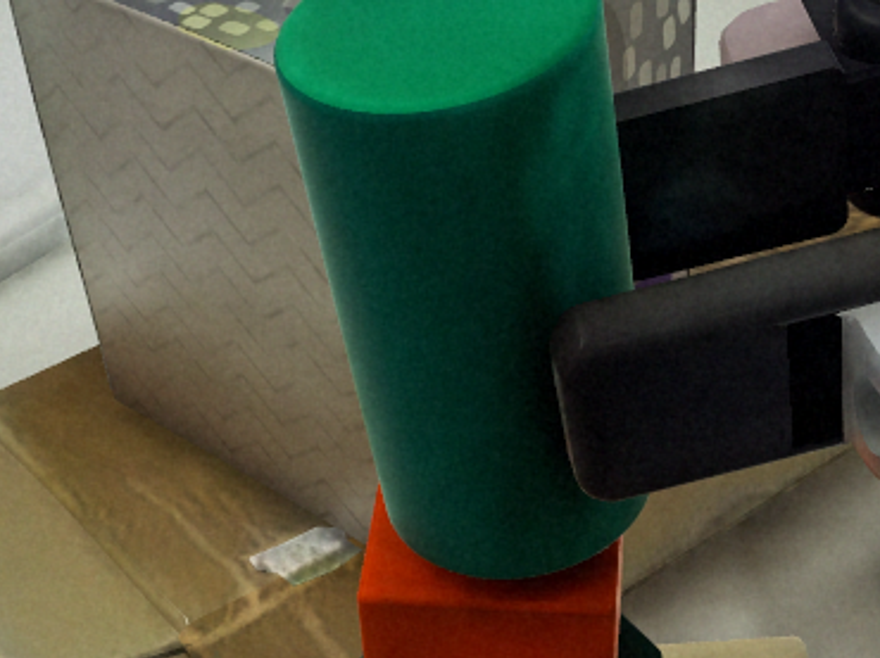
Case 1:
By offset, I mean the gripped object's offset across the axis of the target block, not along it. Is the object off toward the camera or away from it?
away
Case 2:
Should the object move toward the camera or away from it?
toward
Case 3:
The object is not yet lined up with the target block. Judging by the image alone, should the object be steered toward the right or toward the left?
Toward the left
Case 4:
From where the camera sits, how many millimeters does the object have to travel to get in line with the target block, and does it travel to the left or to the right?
2.7 mm, to the left
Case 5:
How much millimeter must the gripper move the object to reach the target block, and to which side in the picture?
2.7 mm to the left
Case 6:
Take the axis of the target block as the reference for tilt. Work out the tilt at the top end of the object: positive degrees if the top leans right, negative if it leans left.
-7°
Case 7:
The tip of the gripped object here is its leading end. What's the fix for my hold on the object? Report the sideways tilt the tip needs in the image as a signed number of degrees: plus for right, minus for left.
-7°
